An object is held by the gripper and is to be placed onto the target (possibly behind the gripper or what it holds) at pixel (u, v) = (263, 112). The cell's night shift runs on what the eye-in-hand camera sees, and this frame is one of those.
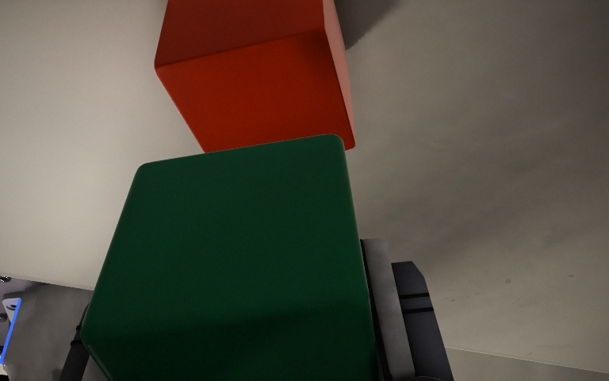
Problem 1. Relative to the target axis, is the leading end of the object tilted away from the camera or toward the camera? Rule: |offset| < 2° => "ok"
Away
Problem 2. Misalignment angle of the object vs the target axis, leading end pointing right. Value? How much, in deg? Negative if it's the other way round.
0
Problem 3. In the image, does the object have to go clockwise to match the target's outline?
No.
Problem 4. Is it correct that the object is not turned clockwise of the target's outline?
No
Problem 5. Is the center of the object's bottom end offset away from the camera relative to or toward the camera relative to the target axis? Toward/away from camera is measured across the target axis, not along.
Away
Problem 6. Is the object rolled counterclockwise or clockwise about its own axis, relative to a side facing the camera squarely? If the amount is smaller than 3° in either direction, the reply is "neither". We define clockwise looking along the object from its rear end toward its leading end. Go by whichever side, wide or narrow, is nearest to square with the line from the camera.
Counterclockwise
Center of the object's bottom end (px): (259, 223)
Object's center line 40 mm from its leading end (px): (255, 354)
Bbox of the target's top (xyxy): [150, 26, 357, 175]
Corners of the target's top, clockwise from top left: (150, 67), (325, 26), (357, 149), (216, 175)
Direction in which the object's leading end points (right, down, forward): [-0.04, -0.62, 0.78]
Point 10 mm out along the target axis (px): (262, 136)
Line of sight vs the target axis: 44°
